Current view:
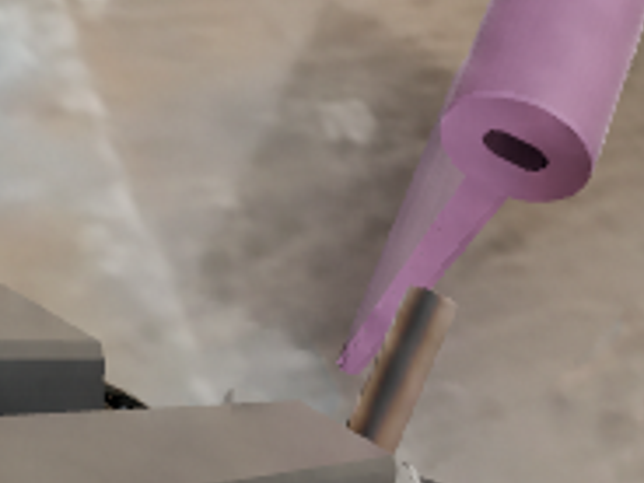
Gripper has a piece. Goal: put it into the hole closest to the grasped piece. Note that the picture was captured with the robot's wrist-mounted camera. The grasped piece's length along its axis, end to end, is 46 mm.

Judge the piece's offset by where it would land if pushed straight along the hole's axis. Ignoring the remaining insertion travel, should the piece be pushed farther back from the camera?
Yes.
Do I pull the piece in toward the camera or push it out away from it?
Push it out away from the camera, 5 mm.
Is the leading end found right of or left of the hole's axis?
left
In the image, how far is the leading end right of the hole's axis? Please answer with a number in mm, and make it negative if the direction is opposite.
-2
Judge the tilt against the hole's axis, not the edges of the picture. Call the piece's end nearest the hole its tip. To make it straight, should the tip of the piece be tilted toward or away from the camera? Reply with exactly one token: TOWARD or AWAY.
AWAY
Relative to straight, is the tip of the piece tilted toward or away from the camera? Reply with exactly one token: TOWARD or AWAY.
TOWARD
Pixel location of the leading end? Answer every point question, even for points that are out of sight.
(433, 294)
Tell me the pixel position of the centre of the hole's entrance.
(515, 150)
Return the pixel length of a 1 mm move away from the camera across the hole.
6.7
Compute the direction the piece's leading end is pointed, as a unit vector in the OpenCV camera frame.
[0.36, -0.86, 0.36]
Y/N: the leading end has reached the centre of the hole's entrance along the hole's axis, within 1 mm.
no
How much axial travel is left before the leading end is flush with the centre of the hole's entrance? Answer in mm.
20 mm
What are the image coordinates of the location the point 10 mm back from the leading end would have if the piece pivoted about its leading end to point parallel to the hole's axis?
(395, 393)
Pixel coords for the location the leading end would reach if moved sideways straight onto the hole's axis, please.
(447, 331)
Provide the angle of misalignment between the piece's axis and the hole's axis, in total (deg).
12°
